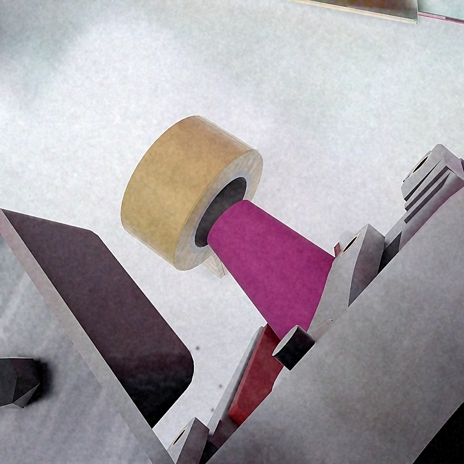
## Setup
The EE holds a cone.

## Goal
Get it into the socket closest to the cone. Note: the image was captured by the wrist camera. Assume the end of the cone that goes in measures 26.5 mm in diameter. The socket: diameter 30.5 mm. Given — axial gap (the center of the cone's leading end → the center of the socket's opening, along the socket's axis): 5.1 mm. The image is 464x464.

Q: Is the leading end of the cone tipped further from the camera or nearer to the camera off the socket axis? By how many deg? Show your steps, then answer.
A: If it were straight, the cone would be seen about 73° from end-on
It's seen about 69° from end-on
Its tail end leans 73 - 69 = 4° nearer to the camera, so its leading end points further from the camera
Final answer: further, 4 degrees
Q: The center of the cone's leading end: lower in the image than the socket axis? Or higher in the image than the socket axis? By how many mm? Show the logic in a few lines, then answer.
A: Leading end at [229, 222], socket at [221, 212]
Gap along the axis ≈ 5.1 mm
Pushed straight in, it lands at [217, 215]
Its miss has a component of 4.0 px toward the bottom of the picture
Scale that way ≈ 2.74 px/mm
Offset = 4.0 / 2.74 = 1.5 mm
Final answer: lower, 1.5 mm
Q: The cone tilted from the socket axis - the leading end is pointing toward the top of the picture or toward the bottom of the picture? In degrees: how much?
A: up, 8 degrees
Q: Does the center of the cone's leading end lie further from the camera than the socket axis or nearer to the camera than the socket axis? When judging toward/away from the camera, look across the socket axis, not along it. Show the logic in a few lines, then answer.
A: Leading end at [229, 222], socket at [221, 212]
Gap along the axis ≈ 5.1 mm
Pushed straight in, it lands at [217, 215]
Its miss has a component of 1.6 px nearer to the camera
Scale that way ≈ 0.87 px/mm
Offset = 1.6 / 0.87 = 1.8 mm
Final answer: nearer
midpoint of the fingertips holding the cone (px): [323, 305]
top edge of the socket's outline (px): [245, 178]
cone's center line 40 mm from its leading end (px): [311, 298]
